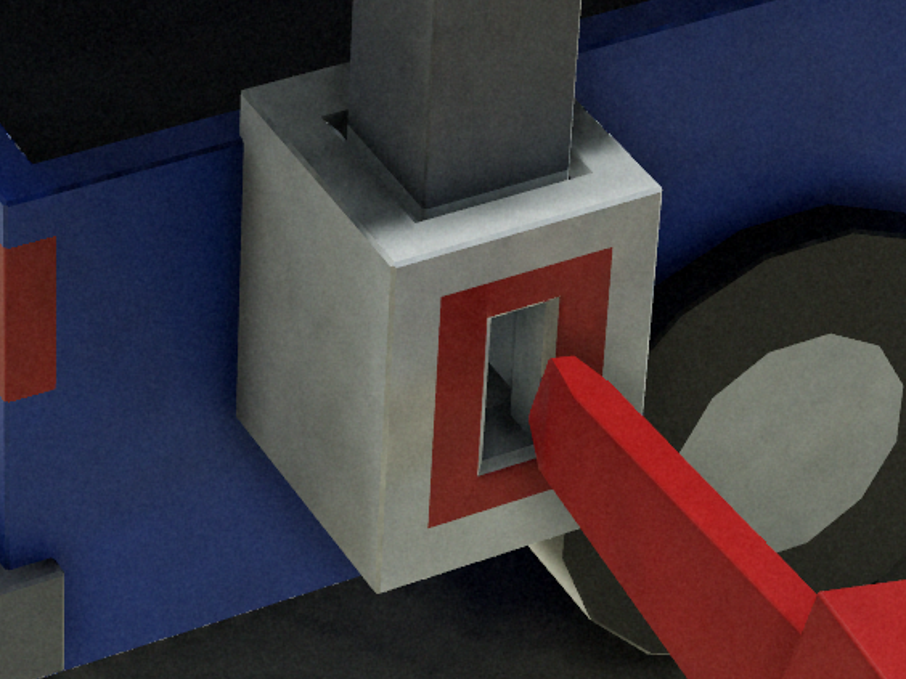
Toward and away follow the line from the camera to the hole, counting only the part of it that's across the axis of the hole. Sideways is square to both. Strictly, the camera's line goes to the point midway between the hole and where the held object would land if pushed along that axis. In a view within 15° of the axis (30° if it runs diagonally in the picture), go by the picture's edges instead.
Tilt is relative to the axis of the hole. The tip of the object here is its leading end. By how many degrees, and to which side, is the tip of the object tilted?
3° to the right
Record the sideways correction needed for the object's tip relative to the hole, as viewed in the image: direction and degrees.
Left, 3°
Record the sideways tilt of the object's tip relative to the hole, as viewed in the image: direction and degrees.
Right, 3°
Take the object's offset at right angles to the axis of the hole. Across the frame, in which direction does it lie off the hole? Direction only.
right
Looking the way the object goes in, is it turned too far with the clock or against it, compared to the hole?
With it
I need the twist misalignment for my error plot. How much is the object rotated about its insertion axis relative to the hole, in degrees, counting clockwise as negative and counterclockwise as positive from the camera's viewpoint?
-12°
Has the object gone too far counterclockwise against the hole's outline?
No
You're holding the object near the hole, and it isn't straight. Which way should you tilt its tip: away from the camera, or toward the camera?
away
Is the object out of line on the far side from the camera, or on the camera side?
On the camera side, 2.0 mm.
